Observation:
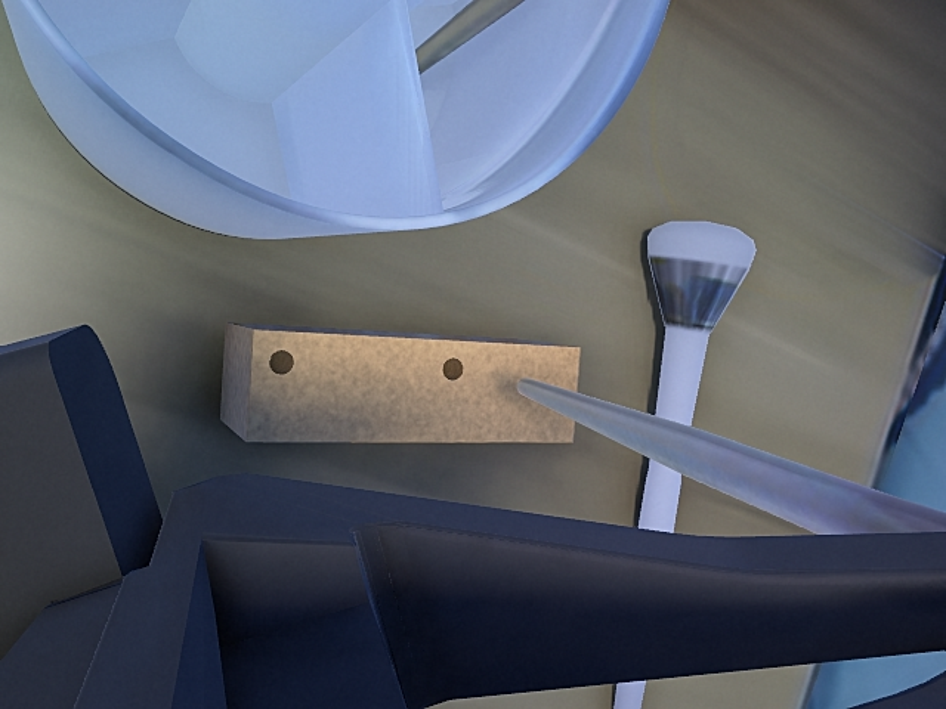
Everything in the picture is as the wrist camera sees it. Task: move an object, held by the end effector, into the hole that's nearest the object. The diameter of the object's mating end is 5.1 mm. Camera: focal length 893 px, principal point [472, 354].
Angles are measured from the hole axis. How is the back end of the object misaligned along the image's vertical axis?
Tilted down
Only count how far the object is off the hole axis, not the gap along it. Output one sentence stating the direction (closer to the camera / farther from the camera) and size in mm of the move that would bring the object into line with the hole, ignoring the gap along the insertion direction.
Move it 3.1 mm closer to the camera.
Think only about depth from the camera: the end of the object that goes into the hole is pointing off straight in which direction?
Away from the camera
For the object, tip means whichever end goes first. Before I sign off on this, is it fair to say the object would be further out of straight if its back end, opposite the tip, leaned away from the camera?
No
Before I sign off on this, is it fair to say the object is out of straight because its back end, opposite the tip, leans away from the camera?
No
